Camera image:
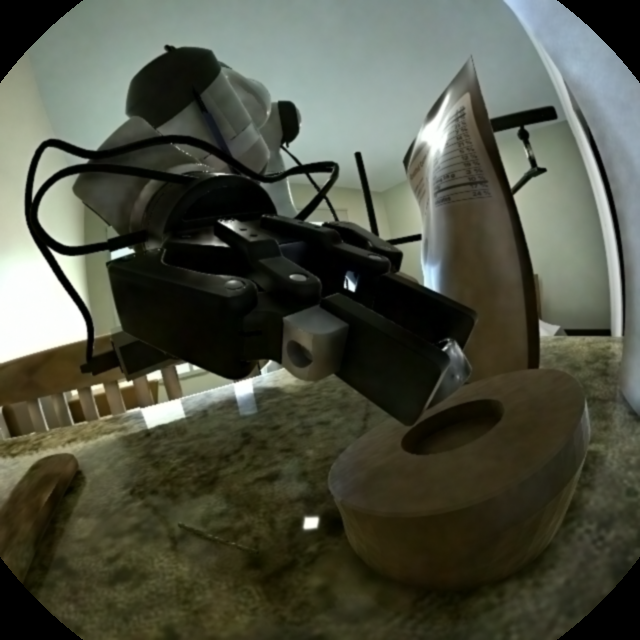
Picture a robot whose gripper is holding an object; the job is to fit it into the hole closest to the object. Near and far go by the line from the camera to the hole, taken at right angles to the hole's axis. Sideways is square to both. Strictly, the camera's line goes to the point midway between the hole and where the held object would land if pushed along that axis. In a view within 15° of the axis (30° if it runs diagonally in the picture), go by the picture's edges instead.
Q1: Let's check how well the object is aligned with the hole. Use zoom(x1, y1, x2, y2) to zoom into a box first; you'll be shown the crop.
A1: zoom(300, 300, 540, 540)
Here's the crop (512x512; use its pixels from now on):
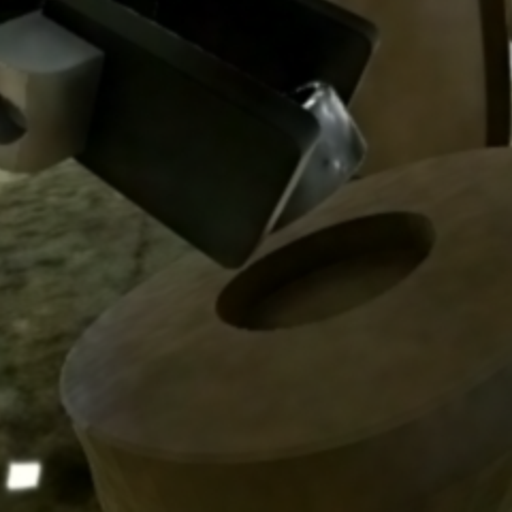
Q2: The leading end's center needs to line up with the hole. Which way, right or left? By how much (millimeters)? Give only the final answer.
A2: right, 2.1 mm
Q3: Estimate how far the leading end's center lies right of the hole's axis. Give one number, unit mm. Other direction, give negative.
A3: -2.1
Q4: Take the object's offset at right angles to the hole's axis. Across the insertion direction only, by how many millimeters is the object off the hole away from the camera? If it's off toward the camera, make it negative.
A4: +5.7 mm
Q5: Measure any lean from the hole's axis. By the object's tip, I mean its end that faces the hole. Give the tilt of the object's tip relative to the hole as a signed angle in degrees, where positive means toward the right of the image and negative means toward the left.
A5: +10°
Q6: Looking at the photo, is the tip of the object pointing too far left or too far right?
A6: It's pointing too far right.
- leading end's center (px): [284, 193]
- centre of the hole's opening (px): [324, 265]
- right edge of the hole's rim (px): [431, 219]
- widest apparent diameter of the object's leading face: 191 px
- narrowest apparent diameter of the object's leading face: 53 px
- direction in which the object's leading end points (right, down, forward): [0.52, 0.84, -0.15]
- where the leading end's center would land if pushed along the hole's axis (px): [306, 258]
